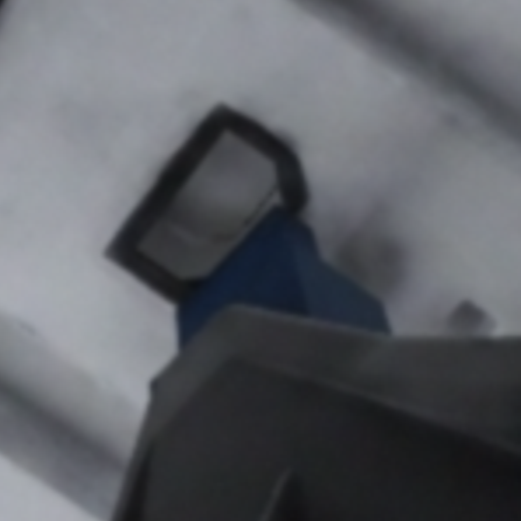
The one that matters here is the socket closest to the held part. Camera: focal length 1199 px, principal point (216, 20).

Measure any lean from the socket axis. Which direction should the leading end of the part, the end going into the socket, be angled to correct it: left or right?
right

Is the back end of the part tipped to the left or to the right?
right

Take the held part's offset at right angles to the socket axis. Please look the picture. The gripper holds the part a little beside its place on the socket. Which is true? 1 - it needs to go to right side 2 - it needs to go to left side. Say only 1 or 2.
2

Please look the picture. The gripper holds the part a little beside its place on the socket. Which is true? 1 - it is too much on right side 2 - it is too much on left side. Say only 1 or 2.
1

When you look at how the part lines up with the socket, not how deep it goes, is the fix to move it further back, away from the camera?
No

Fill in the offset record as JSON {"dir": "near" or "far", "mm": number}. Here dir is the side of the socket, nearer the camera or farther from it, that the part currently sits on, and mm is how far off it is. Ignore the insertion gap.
{"dir": "far", "mm": 4.7}

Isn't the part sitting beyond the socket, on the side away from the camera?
Yes
